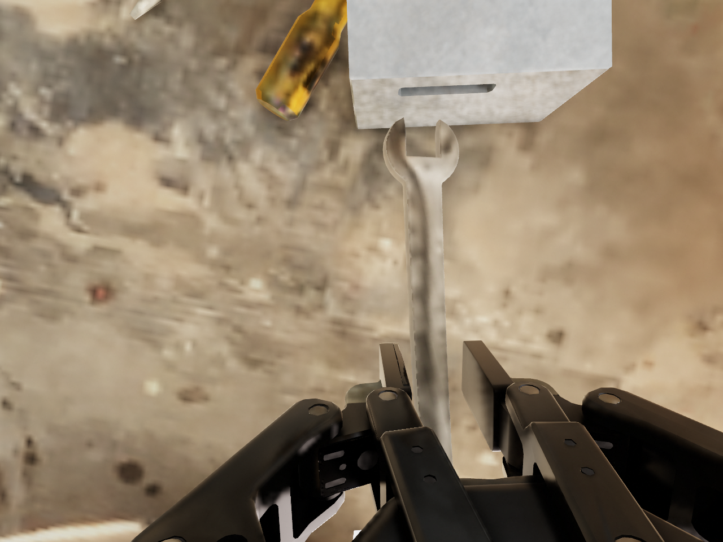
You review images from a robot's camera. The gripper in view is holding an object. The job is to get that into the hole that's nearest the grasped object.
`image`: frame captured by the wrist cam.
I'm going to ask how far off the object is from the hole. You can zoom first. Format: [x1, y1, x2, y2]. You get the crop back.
[270, 0, 650, 380]
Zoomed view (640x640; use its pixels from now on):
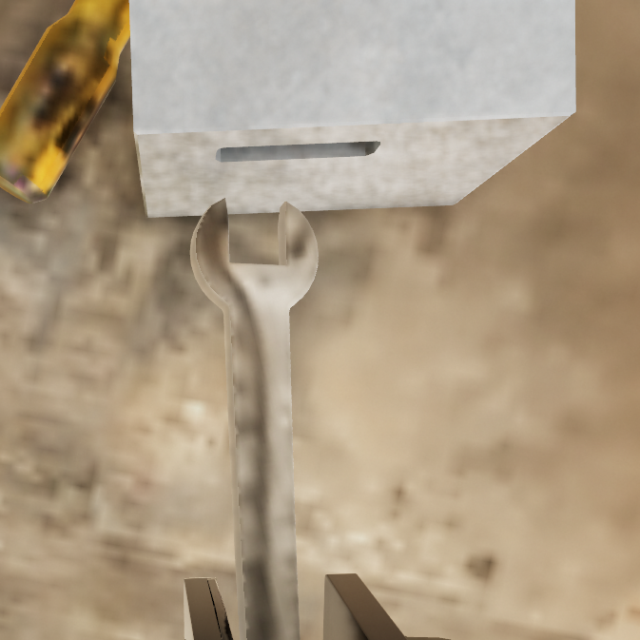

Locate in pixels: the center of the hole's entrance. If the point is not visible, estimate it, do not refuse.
(296, 151)

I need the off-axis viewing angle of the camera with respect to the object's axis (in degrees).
64

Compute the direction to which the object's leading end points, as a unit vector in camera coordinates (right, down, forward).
[-0.03, -0.99, 0.14]

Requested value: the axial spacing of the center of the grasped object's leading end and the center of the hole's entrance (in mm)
5

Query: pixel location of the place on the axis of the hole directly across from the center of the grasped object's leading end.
(297, 175)

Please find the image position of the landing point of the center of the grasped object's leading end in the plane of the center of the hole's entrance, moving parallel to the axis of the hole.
(252, 181)

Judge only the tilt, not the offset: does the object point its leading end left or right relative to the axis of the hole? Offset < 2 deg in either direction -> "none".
none

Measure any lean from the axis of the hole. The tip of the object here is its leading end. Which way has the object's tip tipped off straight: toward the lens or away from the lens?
Away from the lens, by 10°.

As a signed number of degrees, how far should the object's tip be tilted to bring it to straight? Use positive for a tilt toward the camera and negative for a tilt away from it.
+10°

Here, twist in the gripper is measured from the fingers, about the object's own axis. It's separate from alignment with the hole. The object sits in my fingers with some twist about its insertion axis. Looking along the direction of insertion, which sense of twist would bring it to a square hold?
Counterclockwise

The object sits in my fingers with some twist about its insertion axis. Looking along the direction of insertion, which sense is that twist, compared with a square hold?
Clockwise

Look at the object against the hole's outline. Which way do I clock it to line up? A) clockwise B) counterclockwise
B

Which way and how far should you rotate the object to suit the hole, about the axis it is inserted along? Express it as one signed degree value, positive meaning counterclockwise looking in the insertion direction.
+13°

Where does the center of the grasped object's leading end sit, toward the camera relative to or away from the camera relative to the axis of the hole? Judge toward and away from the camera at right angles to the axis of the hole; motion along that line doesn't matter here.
away

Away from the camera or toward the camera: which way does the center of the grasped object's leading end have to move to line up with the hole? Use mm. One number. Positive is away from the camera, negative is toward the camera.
-18
